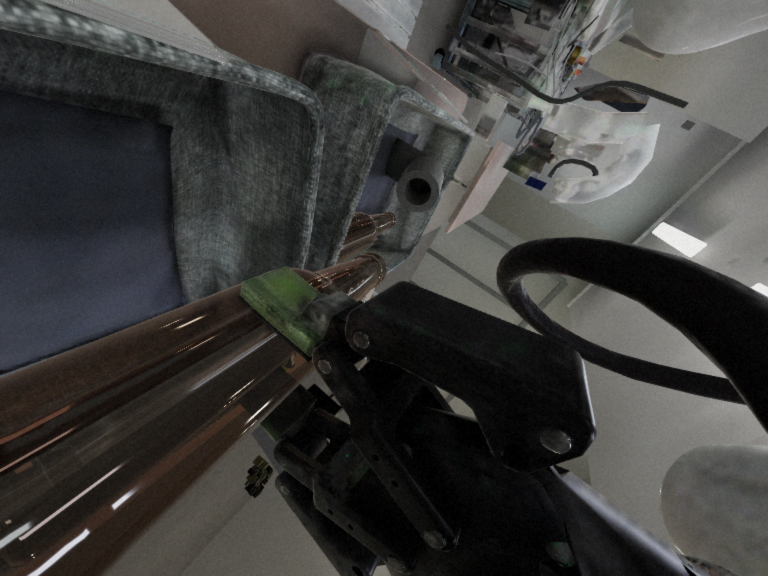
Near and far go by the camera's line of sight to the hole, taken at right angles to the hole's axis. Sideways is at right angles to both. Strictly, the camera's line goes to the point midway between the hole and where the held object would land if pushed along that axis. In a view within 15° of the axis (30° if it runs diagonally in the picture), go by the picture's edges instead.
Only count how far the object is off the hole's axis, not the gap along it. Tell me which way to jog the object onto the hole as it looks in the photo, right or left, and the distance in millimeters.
Right, 8.6 millimeters
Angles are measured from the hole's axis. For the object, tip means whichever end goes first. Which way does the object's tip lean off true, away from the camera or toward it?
Away
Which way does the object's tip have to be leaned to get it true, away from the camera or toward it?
Toward
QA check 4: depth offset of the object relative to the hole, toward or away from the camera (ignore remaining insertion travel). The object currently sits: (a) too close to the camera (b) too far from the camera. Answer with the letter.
b
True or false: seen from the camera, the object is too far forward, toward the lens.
False
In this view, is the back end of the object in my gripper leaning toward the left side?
Yes
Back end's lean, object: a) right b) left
b
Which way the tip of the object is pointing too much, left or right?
It points too much to the right.
